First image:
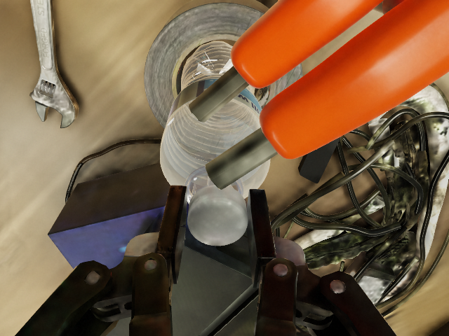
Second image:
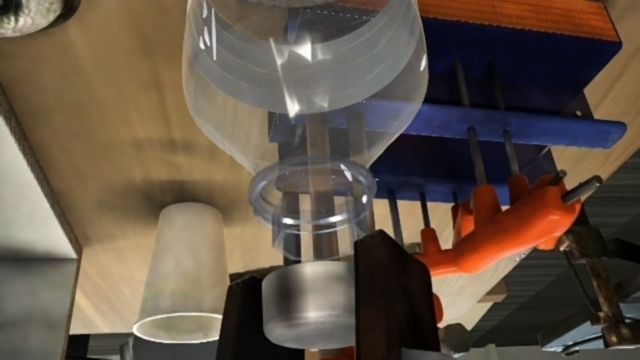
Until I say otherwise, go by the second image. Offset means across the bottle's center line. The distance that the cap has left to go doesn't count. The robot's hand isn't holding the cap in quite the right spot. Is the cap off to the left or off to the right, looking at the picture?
It's off to the left.
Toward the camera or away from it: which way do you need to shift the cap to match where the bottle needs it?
Toward
